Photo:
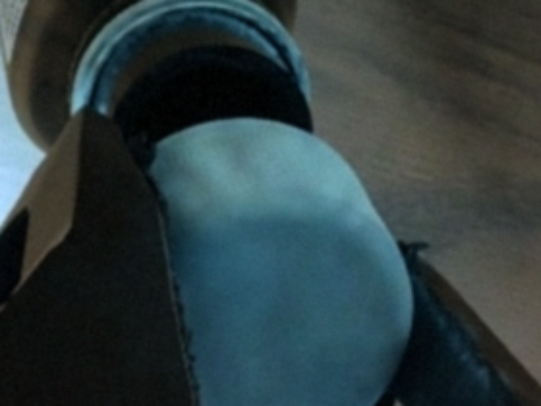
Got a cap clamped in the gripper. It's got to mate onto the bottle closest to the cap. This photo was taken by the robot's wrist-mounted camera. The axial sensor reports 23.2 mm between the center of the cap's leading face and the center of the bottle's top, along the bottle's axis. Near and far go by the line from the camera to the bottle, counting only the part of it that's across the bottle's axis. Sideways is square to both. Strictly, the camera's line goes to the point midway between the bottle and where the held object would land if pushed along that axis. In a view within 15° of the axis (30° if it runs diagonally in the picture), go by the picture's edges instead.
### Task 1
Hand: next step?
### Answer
Move the cap 2.8 mm to the right. Then slide it straight on.
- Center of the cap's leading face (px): (230, 254)
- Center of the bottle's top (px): (211, 146)
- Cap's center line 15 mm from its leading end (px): (263, 332)
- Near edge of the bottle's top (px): (171, 55)
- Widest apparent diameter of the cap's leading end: 298 px
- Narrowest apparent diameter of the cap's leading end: 256 px
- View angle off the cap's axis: 31°
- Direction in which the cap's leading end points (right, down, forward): [-0.23, -0.35, 0.91]
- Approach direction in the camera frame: [-0.22, -0.35, 0.91]
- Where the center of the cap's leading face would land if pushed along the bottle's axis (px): (190, 160)
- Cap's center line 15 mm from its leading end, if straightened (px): (262, 331)
